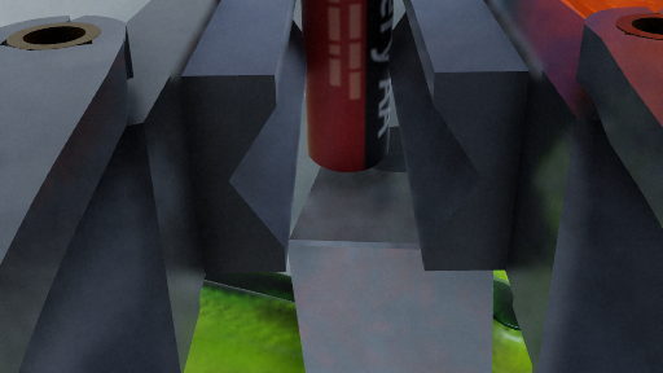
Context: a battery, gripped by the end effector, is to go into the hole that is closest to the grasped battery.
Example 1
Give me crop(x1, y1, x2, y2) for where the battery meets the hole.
crop(210, 0, 550, 340)
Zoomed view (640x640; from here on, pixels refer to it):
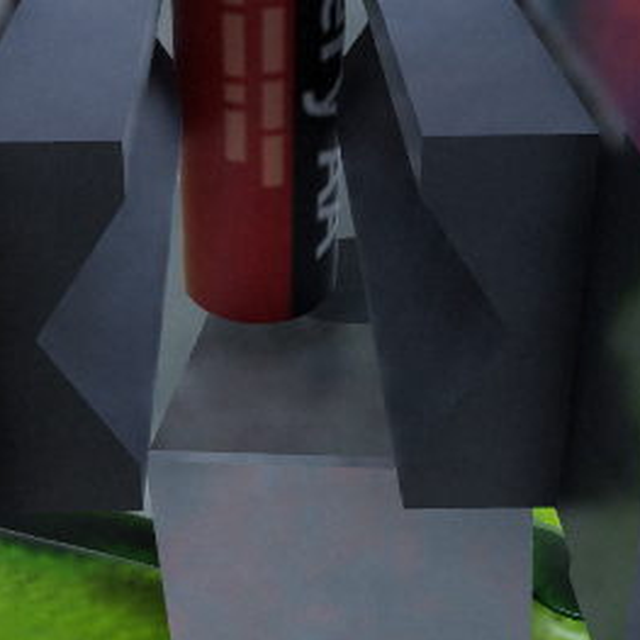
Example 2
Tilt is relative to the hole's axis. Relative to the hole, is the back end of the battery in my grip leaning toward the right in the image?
Yes
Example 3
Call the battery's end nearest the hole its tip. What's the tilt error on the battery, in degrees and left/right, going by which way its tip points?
4.5° left
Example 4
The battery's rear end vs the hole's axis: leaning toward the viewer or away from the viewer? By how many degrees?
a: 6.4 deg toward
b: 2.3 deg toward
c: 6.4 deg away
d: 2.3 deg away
a
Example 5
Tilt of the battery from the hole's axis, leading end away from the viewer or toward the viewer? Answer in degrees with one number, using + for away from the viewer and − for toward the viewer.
6.4
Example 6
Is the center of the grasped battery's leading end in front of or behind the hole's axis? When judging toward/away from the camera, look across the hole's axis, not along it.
in front
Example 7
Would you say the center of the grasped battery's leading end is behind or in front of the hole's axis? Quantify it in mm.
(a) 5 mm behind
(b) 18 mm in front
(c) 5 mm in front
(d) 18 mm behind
c
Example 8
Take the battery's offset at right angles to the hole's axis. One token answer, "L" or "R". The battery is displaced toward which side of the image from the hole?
L
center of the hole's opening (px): (368, 277)
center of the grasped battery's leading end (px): (259, 295)
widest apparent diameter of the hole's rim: 198 px
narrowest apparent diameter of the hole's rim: 88 px
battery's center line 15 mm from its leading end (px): (258, 150)
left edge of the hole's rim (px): (270, 284)
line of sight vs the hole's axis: 63.5 deg
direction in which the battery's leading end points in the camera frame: [0.02, 0.81, 0.58]
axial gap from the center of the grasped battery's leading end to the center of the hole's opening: 2 mm
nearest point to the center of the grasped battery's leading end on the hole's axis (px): (367, 262)
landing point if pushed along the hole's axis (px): (260, 310)
